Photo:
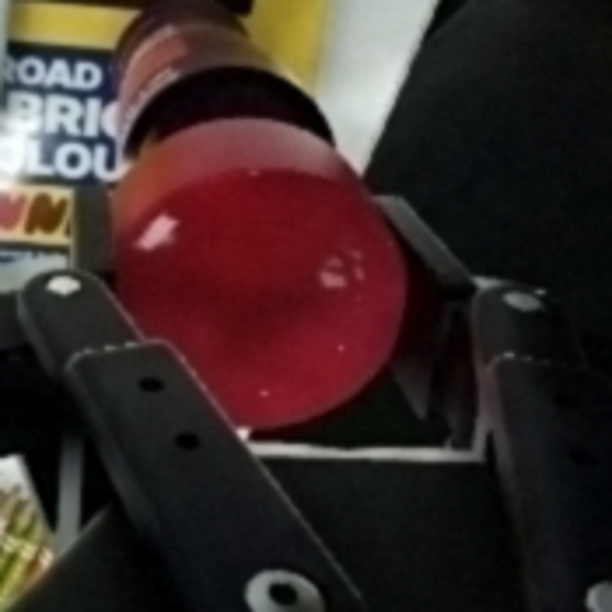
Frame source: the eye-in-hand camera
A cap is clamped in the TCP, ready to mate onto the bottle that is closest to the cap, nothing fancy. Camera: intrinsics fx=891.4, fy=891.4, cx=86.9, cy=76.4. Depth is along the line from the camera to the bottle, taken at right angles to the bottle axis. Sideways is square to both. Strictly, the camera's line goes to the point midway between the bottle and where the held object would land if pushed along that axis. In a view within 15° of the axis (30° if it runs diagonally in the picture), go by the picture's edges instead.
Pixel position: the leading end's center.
(236, 243)
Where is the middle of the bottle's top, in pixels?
(237, 190)
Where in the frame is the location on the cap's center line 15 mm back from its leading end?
(249, 291)
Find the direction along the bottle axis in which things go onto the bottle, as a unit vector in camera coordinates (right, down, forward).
[-0.01, -0.26, 0.97]
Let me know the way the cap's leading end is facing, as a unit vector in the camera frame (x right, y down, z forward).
[0.01, -0.34, 0.94]
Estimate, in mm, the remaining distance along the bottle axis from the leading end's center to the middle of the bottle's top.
32.8 mm
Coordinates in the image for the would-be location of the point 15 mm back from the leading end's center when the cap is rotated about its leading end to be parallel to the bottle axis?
(251, 284)
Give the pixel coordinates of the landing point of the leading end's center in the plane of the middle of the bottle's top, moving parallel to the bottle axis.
(210, 176)
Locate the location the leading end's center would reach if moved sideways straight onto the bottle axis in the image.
(268, 259)
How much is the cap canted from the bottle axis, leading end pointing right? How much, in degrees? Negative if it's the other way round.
2.9
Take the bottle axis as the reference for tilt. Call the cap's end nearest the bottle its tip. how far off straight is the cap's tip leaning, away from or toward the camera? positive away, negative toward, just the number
-4.1°
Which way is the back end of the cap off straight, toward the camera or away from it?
Away from the camera, by 4.1°.
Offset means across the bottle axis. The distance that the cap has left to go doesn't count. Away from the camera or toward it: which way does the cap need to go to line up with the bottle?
away
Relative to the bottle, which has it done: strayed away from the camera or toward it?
toward
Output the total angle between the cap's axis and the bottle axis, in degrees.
5.0°
